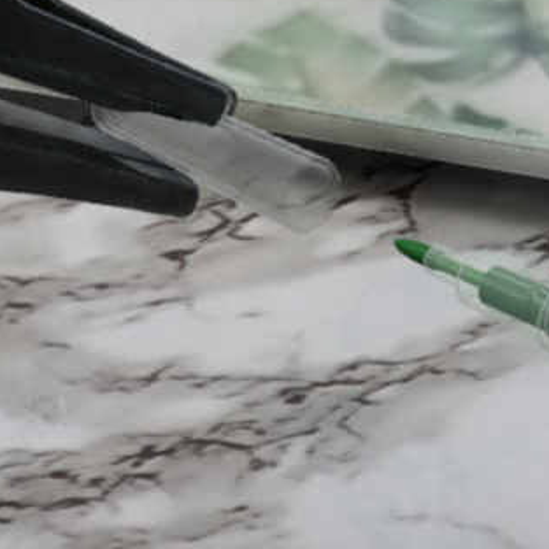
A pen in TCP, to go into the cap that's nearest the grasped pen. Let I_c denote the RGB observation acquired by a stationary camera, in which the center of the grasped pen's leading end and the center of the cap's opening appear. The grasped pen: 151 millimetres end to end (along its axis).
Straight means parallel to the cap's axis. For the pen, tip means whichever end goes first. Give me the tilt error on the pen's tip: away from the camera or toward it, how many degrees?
Toward the camera, 8.2°
